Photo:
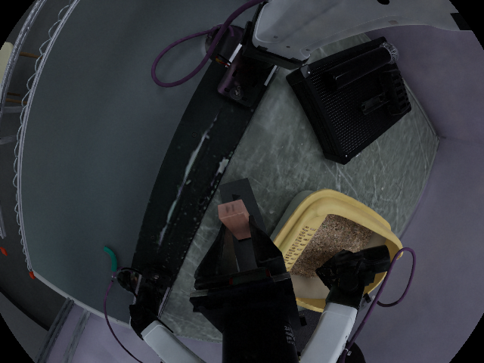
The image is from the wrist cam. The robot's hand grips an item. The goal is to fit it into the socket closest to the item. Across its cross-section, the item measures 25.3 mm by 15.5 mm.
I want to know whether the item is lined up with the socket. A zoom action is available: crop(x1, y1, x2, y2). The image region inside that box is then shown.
crop(190, 150, 290, 250)
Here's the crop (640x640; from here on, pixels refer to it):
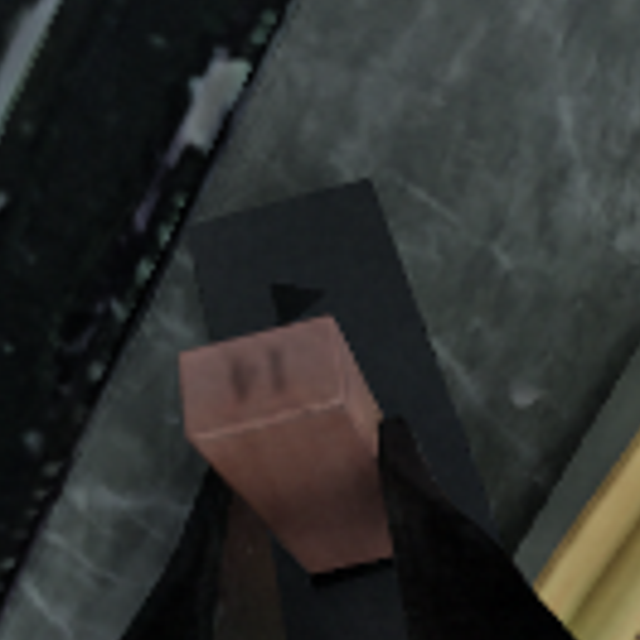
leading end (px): (362, 527)
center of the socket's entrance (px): (361, 536)
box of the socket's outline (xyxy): [289, 484, 435, 590]
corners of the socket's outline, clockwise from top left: (289, 517), (412, 484), (435, 555), (309, 590)
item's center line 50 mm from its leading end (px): (301, 438)
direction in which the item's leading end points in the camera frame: [0.22, 0.54, 0.81]
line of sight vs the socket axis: 24°
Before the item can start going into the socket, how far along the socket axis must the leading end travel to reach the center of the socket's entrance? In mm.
Unclear at this size: roughly 0 to 23 mm. A closer look would help.
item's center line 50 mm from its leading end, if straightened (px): (337, 410)
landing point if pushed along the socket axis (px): (367, 551)
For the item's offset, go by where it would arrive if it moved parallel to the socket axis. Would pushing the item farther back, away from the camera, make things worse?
No
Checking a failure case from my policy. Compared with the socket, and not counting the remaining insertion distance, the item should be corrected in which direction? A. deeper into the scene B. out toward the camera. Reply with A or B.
A
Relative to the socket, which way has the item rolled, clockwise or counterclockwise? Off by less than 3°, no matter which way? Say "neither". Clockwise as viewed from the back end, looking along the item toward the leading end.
clockwise
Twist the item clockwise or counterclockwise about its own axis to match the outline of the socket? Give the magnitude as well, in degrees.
counterclockwise, 6°
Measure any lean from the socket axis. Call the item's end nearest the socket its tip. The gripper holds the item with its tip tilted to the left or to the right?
The tip is tilted to the right.
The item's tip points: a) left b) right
b
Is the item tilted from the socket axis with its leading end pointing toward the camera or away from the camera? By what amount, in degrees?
away, 4°
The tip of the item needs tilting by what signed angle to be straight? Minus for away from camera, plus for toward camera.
+4°
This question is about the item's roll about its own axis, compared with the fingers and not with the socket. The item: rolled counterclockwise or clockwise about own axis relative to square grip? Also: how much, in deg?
clockwise, 2°
